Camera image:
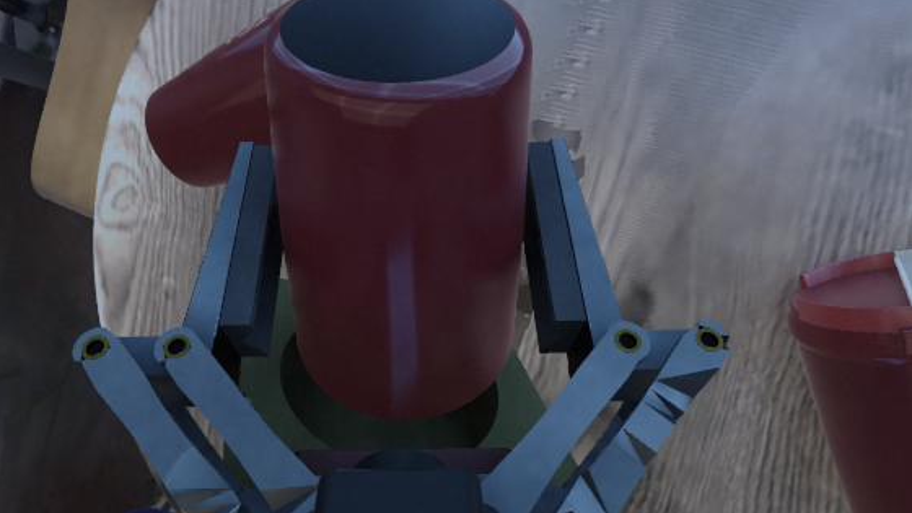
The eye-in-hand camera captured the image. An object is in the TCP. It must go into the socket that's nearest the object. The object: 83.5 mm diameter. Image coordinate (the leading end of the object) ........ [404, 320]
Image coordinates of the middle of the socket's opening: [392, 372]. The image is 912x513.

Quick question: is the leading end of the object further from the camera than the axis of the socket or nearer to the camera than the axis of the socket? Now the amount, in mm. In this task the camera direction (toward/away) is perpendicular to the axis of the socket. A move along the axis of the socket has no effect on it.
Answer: Further, 7.9 mm
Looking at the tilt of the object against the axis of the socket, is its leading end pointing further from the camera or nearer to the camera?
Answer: Further
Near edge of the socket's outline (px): [367, 463]
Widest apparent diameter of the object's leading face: 217 px
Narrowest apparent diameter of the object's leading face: 176 px
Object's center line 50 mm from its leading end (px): [402, 226]
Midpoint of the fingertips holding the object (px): [402, 138]
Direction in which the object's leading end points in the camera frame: [0.01, 0.63, 0.78]
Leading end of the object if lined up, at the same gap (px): [404, 333]
